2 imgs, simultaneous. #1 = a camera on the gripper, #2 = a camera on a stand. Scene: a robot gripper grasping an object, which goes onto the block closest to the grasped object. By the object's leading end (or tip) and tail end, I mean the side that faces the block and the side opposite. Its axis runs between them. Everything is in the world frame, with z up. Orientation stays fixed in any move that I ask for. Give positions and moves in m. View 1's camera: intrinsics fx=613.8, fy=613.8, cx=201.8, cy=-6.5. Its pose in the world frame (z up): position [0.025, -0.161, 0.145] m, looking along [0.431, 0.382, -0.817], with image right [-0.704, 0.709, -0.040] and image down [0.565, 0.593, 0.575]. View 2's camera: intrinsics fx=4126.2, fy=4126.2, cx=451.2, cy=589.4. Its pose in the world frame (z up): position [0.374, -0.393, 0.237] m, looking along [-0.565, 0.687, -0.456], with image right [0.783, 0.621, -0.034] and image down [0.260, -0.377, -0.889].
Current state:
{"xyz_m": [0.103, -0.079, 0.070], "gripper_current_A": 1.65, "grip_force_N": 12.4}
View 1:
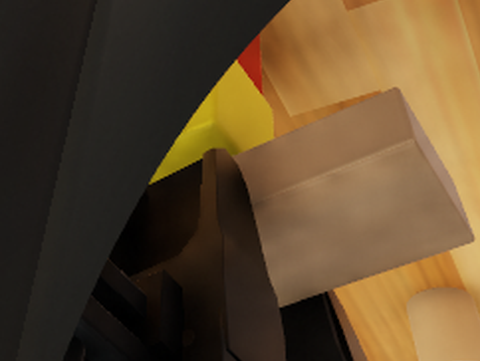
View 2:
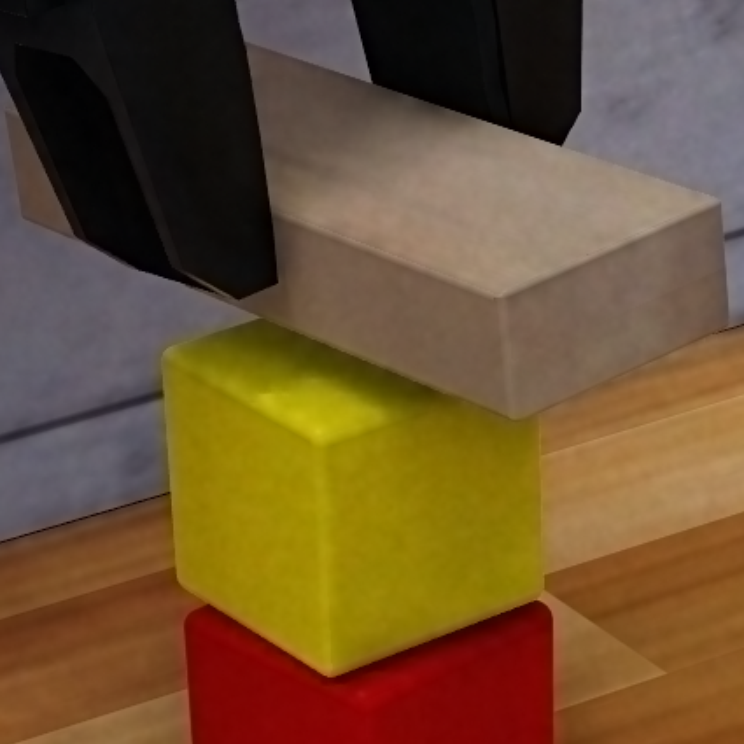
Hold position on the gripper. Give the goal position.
[0.103, -0.079, 0.070]
